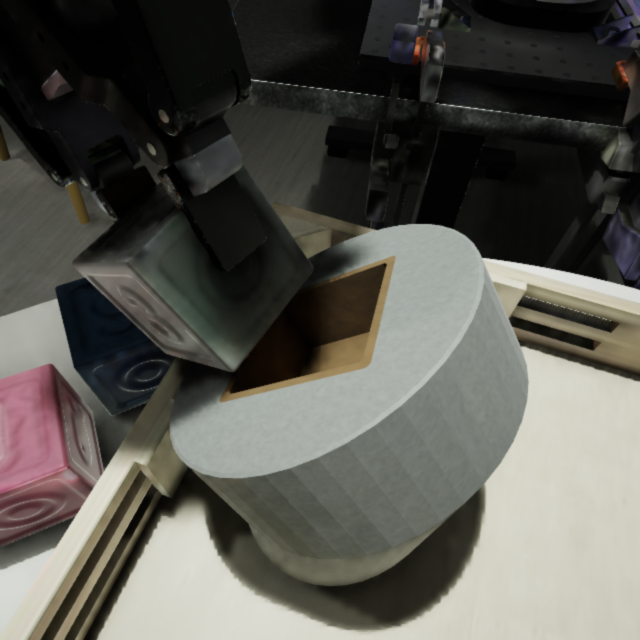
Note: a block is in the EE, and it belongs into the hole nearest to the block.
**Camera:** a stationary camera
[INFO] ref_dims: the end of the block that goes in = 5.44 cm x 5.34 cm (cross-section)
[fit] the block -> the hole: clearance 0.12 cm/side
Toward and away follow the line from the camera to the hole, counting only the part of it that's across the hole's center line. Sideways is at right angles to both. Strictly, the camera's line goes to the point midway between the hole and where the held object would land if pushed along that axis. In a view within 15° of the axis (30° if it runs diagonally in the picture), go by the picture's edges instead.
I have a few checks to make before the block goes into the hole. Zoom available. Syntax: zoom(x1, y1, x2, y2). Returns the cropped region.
zoom(80, 150, 450, 520)
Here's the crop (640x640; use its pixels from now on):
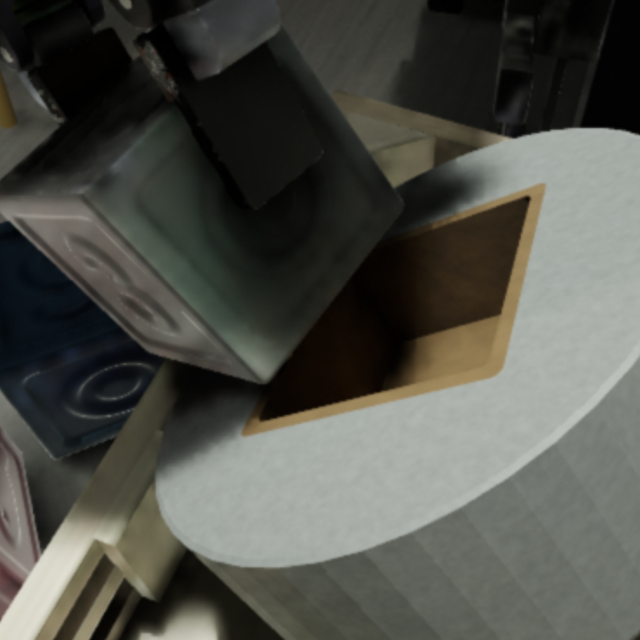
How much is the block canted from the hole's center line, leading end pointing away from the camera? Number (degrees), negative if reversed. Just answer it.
6
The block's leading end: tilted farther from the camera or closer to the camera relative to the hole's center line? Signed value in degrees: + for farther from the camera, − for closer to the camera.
6
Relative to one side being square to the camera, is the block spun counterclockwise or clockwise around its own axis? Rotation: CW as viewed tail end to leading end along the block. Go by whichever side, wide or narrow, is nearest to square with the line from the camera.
counterclockwise
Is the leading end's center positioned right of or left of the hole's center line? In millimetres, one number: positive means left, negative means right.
20.2
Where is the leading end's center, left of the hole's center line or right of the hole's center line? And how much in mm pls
20.2 mm left
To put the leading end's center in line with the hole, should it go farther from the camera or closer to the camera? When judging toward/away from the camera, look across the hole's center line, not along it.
closer
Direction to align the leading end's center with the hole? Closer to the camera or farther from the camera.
closer
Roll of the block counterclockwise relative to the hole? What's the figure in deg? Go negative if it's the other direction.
-25
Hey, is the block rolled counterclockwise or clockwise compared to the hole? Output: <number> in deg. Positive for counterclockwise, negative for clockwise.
-25
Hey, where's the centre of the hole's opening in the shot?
[399, 303]
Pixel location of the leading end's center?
[274, 283]
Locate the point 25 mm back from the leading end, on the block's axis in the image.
[208, 207]
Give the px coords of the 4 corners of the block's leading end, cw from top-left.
[278, 206], [409, 206], [268, 389], [149, 355]
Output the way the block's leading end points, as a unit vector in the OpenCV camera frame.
[0.50, 0.67, 0.55]
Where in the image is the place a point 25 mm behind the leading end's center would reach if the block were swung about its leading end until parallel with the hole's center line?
[210, 202]
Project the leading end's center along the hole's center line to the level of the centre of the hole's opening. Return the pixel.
[299, 315]
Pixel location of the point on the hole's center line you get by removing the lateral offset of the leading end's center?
[374, 267]
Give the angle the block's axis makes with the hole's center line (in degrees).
6
